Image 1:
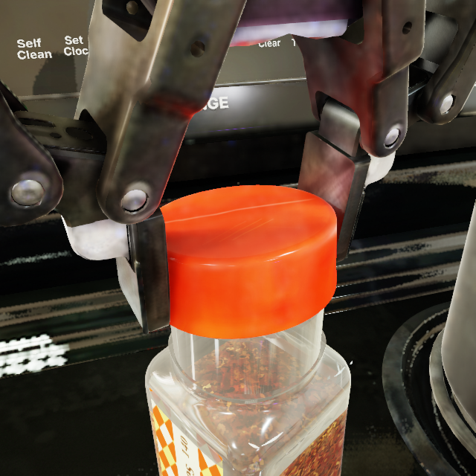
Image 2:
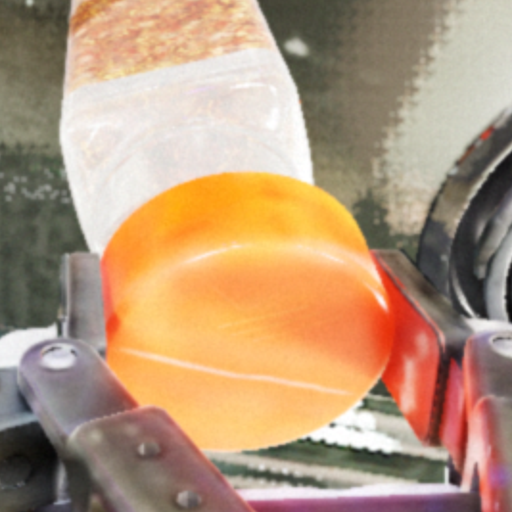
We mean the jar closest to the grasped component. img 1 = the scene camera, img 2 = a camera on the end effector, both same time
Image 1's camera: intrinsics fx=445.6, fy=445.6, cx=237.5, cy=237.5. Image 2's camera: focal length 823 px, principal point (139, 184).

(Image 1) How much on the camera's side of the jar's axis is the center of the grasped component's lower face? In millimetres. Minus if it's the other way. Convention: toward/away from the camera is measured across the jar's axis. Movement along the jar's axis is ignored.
5.6

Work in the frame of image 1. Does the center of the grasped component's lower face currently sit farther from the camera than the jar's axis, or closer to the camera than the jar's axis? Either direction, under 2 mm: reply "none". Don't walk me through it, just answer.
closer

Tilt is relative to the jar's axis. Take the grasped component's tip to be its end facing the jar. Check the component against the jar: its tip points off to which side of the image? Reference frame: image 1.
Right

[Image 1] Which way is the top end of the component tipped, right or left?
It's tipped left.

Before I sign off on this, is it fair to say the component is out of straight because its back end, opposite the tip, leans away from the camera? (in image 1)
Yes

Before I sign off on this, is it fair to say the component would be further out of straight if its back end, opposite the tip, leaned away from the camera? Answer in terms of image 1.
Yes
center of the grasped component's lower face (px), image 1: (242, 282)
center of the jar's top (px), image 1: (245, 288)
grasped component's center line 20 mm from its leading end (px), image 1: (237, 221)
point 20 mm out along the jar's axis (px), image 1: (244, 233)
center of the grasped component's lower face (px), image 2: (230, 280)
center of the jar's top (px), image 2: (208, 279)
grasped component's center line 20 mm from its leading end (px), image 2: (247, 353)
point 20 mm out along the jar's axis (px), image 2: (219, 343)
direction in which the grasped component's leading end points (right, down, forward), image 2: [-0.07, -0.58, 0.81]
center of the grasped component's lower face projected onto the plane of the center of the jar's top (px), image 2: (226, 262)
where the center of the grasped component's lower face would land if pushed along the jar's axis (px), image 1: (243, 298)

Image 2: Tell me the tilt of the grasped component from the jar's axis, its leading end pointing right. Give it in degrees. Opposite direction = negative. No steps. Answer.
-1

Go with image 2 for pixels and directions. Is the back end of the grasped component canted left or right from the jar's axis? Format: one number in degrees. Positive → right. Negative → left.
1
